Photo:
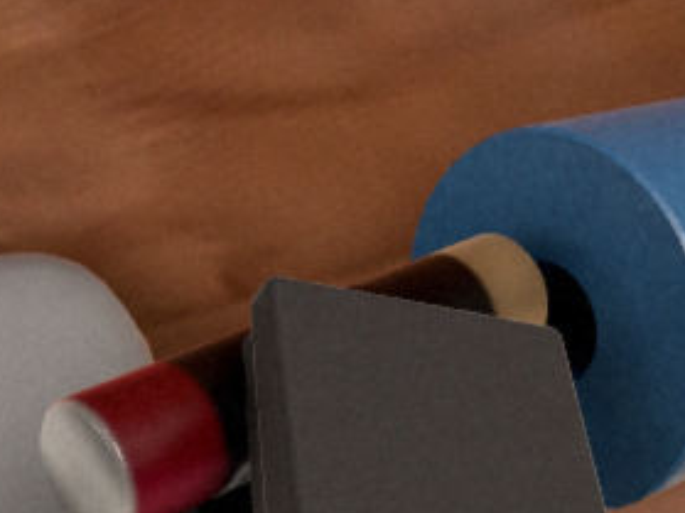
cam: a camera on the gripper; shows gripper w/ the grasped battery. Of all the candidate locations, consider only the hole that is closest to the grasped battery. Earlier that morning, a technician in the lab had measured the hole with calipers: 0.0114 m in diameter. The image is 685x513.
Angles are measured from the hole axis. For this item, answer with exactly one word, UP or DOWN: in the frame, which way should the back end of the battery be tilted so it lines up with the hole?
UP
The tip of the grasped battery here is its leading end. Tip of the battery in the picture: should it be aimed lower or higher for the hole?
lower
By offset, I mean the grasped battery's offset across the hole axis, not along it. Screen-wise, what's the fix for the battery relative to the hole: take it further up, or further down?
Take it further down on the screen.
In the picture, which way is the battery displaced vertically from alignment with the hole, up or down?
Up
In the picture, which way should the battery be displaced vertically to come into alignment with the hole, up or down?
Down
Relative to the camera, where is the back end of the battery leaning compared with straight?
Away from the camera
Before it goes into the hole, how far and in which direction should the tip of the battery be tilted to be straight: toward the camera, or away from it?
2° away from the camera
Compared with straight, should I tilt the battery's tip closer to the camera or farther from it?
Farther from the camera.
